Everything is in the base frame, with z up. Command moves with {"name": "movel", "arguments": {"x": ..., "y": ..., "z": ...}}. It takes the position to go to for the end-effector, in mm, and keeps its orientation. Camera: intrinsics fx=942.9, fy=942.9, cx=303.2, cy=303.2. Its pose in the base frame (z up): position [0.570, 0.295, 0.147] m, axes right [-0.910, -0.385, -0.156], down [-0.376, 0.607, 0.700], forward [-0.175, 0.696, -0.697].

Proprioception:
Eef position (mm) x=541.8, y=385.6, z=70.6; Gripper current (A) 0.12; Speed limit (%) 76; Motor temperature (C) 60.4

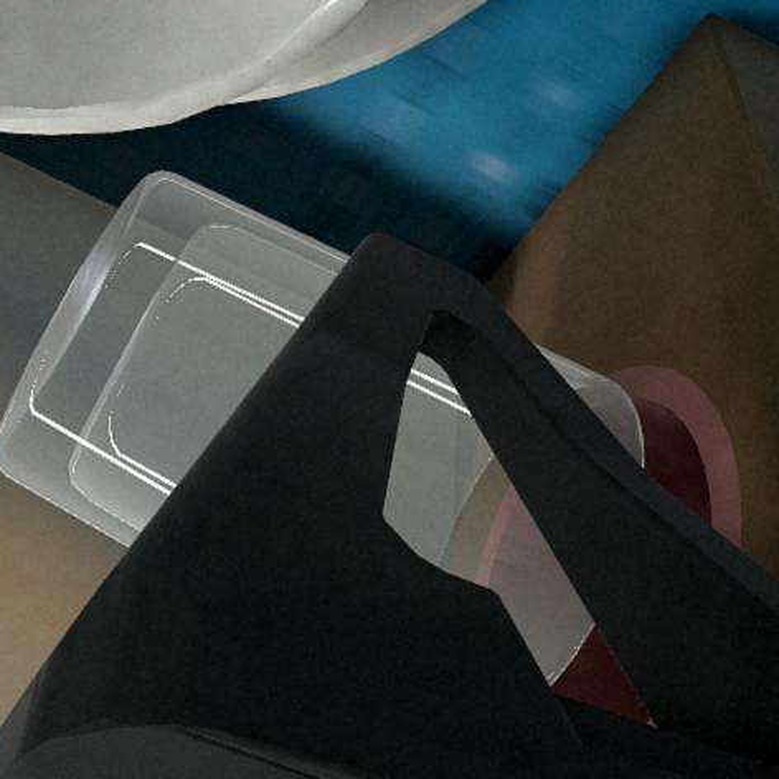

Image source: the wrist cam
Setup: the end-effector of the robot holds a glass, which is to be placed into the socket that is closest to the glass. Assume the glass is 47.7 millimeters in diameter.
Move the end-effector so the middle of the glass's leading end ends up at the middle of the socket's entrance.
{"name": "movel", "arguments": {"x": 532.4, "y": 386.7, "z": 70.6}}
